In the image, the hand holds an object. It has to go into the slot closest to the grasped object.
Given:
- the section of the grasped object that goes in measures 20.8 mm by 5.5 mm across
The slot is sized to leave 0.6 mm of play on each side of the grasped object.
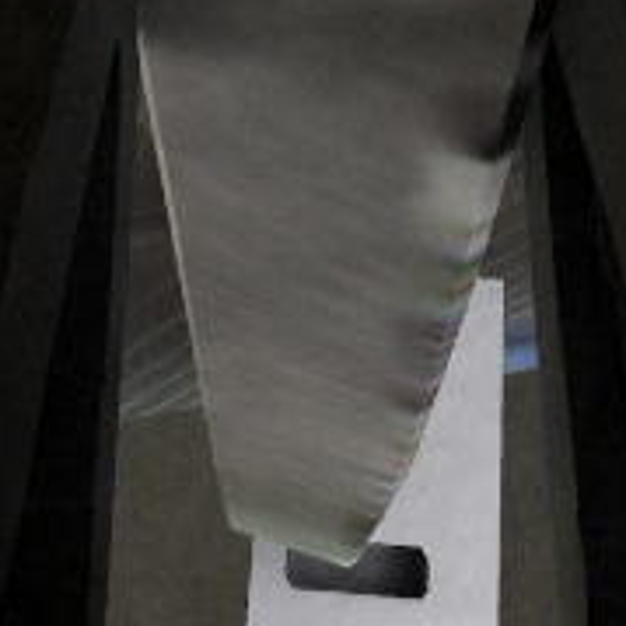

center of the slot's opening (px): (357, 567)
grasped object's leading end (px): (292, 530)
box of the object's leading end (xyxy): [227, 493, 357, 563]
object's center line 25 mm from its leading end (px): (293, 511)
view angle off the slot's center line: 1°

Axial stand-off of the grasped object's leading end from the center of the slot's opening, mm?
Hard to tell from nearly end-on: about 0 to 16 mm. A look from the side would settle it.
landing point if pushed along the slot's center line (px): (292, 530)
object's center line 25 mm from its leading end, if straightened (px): (289, 526)

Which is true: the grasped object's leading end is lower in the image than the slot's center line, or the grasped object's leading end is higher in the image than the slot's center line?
higher

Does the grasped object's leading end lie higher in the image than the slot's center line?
yes

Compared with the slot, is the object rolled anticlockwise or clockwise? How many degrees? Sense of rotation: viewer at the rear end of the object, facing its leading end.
11° clockwise

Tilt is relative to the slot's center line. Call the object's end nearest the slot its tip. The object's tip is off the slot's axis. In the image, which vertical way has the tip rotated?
Down

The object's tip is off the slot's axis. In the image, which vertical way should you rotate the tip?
Up

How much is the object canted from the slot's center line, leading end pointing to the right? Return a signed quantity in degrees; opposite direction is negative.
-1
